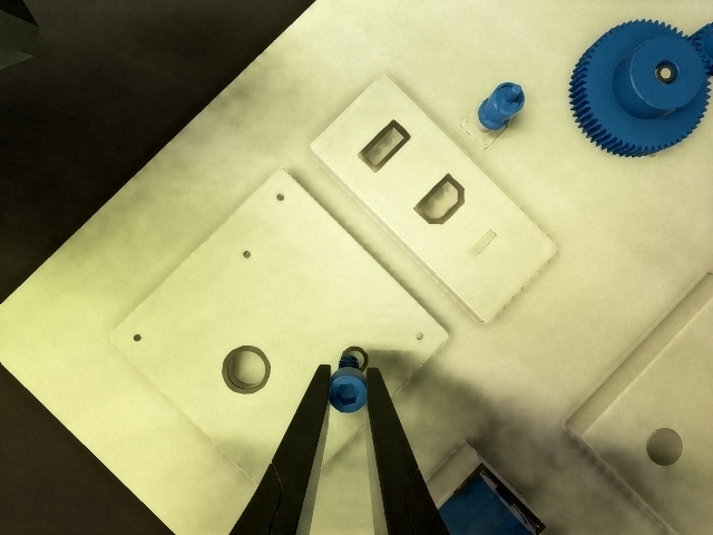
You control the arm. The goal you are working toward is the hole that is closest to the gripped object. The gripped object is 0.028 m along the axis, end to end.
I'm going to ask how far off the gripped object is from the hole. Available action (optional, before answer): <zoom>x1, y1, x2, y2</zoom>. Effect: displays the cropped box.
<zoom>280, 310, 400, 430</zoom>
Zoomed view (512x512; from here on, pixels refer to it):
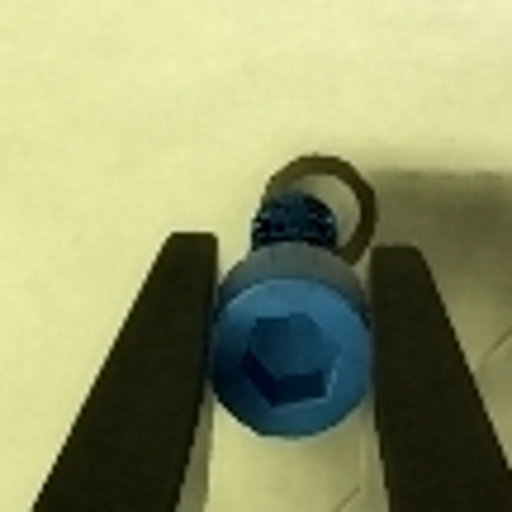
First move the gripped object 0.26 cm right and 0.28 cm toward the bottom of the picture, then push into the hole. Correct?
No. Tilt the gripped object's rear end 5° toward the top of the picture, pivoting on its leading end. Then make that move, and slide it straight in.
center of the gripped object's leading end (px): (294, 232)
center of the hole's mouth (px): (318, 215)
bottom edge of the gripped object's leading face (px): (294, 274)
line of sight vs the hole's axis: 14°
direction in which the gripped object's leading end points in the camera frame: [-0.01, -0.07, 1.00]
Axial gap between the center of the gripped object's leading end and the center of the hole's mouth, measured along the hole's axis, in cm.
Hard to tell from nearly end-on: roughly 1.30 to 3.10 cm. A side view would help.
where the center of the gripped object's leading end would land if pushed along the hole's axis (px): (293, 188)
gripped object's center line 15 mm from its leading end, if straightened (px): (296, 278)
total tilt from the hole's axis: 5°
